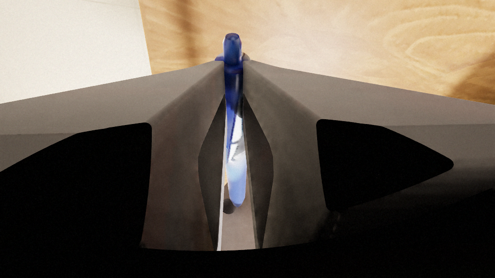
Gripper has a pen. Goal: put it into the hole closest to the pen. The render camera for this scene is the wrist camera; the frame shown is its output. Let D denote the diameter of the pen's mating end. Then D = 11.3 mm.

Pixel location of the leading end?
(237, 205)
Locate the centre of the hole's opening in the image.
(228, 206)
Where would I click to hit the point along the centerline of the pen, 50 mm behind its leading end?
(236, 177)
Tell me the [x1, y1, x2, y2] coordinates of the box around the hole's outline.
[220, 198, 236, 214]
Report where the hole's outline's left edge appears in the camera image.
(220, 205)
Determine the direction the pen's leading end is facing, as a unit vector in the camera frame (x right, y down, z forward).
[-0.02, 0.58, 0.81]
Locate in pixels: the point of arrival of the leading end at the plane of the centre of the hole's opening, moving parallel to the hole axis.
(237, 206)
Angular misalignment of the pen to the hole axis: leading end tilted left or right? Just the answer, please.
right
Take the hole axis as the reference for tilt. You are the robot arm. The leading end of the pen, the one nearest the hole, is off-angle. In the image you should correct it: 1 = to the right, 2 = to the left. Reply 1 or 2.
2
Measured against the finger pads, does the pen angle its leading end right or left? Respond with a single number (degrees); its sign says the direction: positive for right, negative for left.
0
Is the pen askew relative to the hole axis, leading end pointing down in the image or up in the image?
up
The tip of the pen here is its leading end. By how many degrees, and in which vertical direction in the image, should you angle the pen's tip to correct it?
2° down
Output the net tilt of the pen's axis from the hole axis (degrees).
15°
